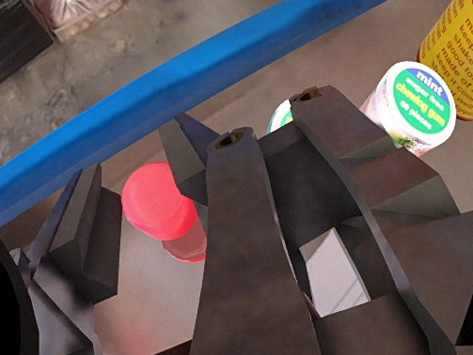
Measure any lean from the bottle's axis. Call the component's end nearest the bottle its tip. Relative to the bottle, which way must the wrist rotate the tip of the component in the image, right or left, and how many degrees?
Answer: Left, 7 degrees
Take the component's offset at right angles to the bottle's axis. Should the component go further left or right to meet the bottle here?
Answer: right
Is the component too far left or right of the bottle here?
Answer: left
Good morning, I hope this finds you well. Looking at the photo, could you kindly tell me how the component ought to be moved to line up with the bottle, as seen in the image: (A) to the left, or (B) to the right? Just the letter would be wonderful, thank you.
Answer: B
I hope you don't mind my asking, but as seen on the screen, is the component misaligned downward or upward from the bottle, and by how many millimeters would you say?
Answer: Upward, 9.7 mm
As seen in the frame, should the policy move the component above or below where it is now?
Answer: Below
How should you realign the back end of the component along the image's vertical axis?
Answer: Tilt it down
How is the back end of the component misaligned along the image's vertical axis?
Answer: Tilted up
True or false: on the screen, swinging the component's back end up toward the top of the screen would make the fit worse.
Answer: True
